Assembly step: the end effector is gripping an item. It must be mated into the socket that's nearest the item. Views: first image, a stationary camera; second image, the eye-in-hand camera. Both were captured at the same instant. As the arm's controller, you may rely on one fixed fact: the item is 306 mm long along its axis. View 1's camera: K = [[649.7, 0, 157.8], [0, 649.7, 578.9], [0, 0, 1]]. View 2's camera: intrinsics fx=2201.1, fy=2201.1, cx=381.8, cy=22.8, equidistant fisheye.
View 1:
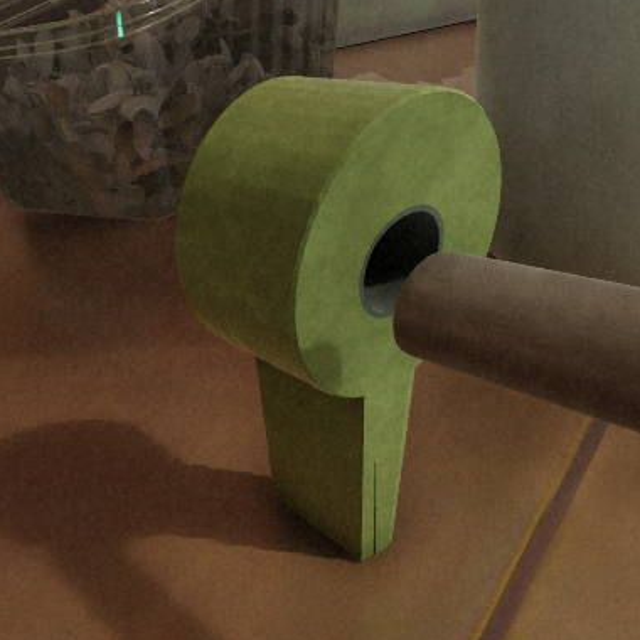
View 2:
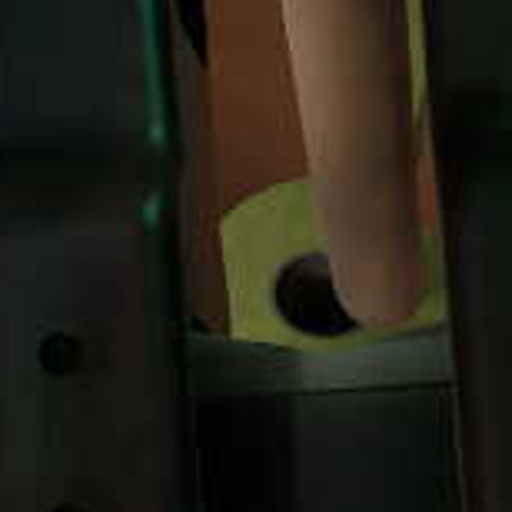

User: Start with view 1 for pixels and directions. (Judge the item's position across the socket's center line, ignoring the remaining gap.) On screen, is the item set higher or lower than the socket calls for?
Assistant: lower
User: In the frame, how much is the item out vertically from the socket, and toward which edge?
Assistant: 3.5 mm, toward the bottom edge
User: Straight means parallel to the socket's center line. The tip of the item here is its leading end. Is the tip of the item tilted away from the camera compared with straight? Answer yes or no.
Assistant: no
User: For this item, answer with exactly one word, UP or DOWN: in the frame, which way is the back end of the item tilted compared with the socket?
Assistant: UP
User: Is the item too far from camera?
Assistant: No
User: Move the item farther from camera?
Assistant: Yes
